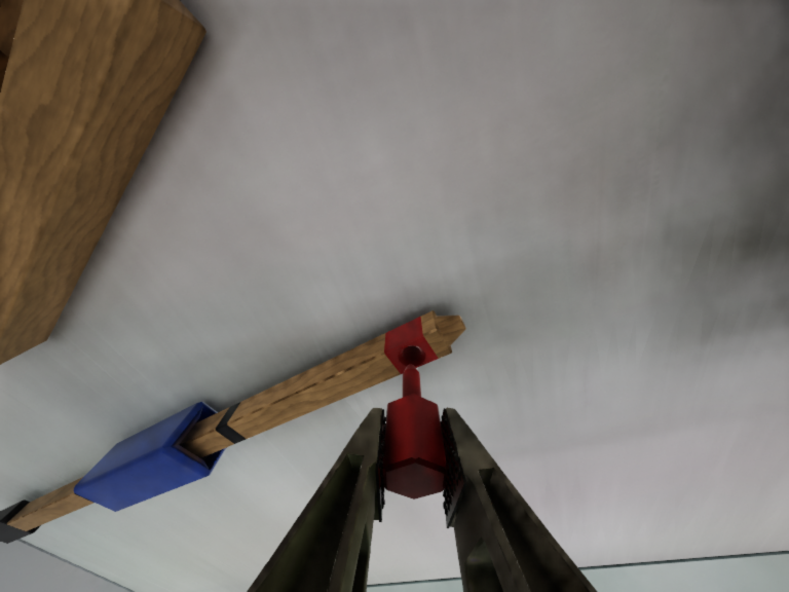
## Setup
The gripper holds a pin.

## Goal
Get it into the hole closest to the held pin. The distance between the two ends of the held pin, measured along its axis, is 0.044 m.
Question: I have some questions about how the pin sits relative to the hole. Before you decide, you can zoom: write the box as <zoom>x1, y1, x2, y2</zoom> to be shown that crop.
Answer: <zoom>360, 310, 490, 440</zoom>
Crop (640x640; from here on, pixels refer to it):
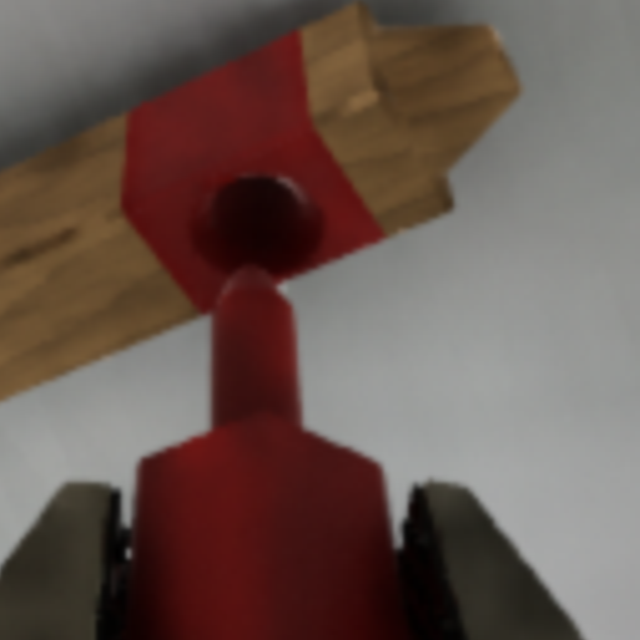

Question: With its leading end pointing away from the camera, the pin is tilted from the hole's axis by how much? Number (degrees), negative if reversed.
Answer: 1

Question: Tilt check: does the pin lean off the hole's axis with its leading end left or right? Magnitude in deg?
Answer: right, 1 deg

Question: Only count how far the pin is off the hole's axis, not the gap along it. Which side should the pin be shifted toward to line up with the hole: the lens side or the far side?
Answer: the far side

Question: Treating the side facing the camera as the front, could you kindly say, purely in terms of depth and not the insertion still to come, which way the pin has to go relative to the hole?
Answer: Toward the back

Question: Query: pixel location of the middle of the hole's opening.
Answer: (256, 227)

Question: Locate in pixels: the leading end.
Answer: (251, 277)

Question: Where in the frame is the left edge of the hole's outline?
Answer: (194, 229)

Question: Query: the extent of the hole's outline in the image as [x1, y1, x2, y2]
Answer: [194, 178, 317, 273]

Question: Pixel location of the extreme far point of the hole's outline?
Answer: (258, 274)

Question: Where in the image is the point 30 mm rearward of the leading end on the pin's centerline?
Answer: (262, 607)

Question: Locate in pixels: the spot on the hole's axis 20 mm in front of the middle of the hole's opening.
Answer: (265, 400)

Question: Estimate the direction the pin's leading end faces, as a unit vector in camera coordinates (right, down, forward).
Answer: [0.03, -0.46, 0.89]

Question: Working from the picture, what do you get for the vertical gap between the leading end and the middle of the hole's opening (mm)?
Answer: 9.8 mm

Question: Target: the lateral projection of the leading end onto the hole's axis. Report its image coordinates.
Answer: (260, 305)

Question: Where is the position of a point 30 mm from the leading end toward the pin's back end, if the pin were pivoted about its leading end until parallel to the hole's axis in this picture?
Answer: (267, 613)

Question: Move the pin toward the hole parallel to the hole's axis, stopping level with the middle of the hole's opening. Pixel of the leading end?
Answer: (247, 200)

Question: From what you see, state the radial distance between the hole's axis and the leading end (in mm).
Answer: 3.3 mm
